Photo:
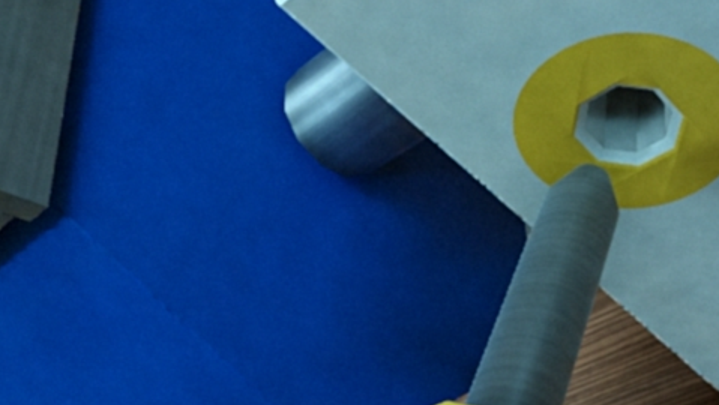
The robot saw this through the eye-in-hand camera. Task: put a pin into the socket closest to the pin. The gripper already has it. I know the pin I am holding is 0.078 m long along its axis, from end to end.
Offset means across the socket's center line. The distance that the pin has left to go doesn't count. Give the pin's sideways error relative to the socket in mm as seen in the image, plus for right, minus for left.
-3.7 mm

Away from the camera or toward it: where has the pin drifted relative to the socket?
Toward it

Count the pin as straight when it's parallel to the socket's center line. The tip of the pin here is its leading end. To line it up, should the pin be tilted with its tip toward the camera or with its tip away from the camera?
Tilt it 3° with its tip toward the camera.

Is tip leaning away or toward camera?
away

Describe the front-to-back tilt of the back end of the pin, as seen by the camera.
Leaning toward the camera

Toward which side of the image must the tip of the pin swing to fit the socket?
Left

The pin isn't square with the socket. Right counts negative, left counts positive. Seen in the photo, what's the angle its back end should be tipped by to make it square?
-11°

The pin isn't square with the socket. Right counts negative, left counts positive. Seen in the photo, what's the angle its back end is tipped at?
11°
